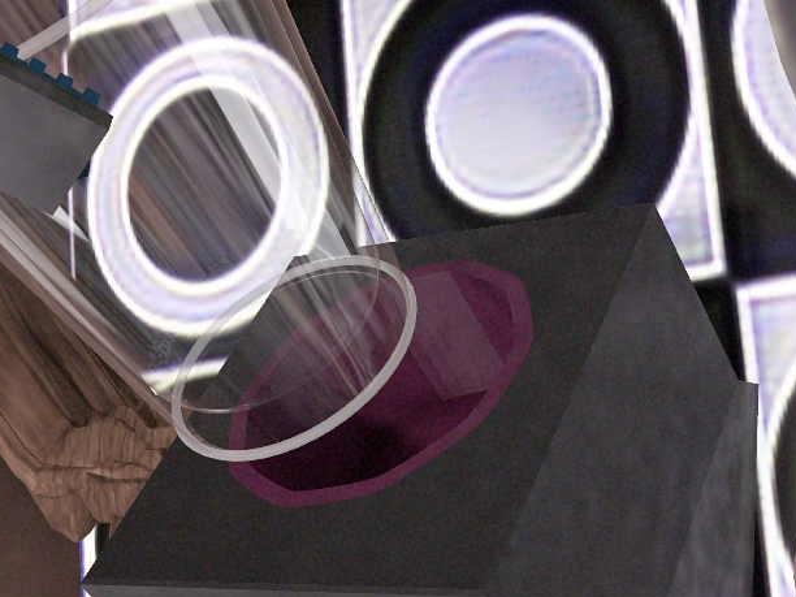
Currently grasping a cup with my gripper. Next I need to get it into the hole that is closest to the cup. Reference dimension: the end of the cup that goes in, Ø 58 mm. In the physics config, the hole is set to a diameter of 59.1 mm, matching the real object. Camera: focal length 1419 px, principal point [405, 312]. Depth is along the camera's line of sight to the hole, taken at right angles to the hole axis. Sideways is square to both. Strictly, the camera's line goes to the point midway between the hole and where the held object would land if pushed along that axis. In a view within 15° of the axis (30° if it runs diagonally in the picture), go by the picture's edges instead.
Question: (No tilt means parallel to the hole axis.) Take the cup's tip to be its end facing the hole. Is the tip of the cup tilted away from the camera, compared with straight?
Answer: Yes
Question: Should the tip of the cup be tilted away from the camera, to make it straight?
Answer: No
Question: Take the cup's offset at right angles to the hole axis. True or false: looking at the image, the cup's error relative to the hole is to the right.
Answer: False
